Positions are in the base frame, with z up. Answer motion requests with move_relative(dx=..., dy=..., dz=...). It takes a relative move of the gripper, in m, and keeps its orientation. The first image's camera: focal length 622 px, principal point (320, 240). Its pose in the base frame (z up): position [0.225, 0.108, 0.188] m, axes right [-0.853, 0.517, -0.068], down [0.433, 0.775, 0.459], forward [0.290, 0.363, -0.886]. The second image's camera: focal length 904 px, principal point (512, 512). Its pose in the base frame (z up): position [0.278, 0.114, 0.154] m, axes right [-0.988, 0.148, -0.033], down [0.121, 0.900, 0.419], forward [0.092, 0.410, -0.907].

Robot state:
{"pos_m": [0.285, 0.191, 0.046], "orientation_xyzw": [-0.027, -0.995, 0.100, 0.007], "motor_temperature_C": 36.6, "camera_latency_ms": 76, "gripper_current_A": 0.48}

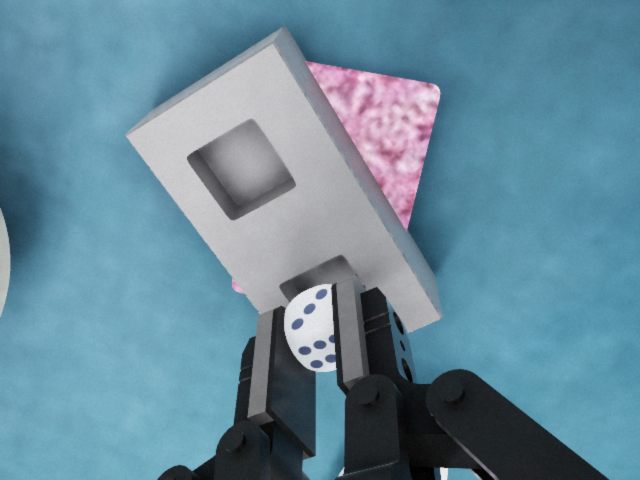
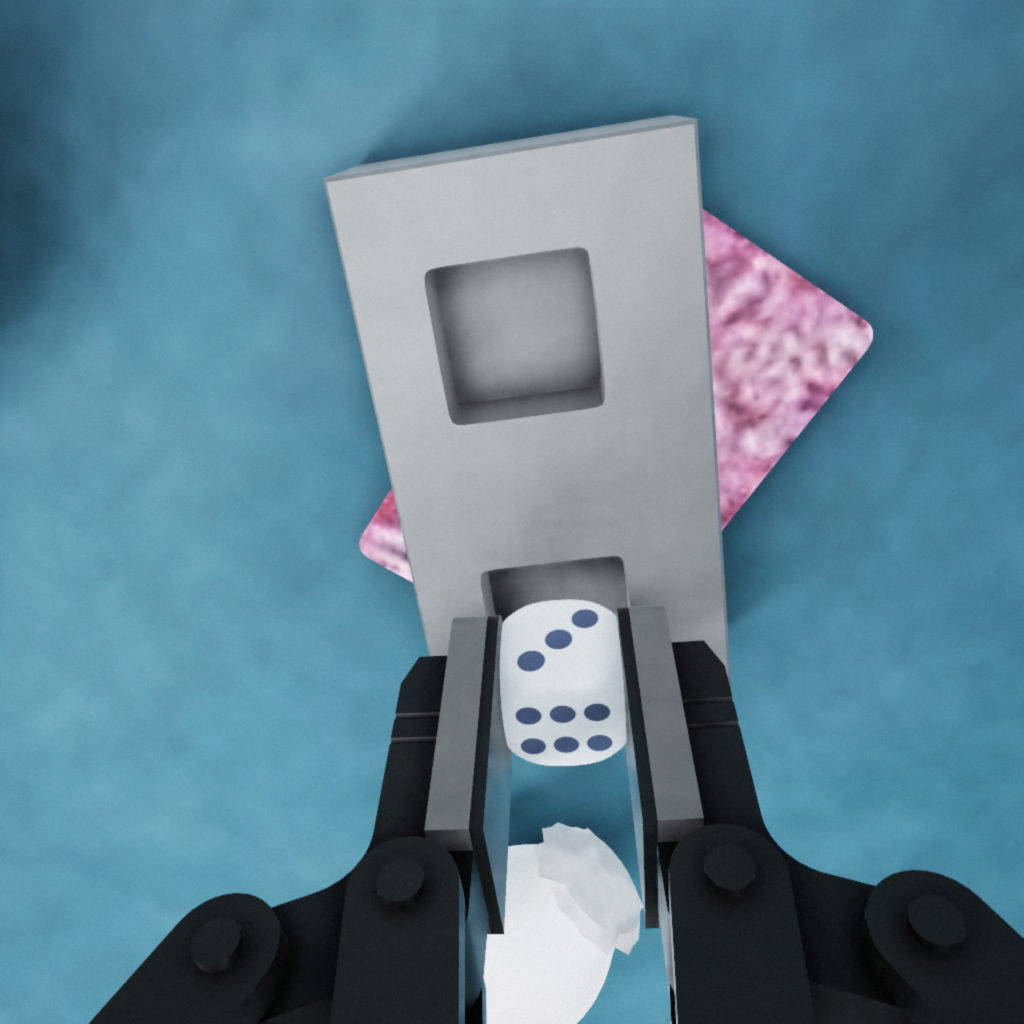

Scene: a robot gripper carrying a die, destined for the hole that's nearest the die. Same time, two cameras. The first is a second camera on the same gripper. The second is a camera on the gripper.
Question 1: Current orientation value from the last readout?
[-0.027, -0.995, 0.100, 0.007]
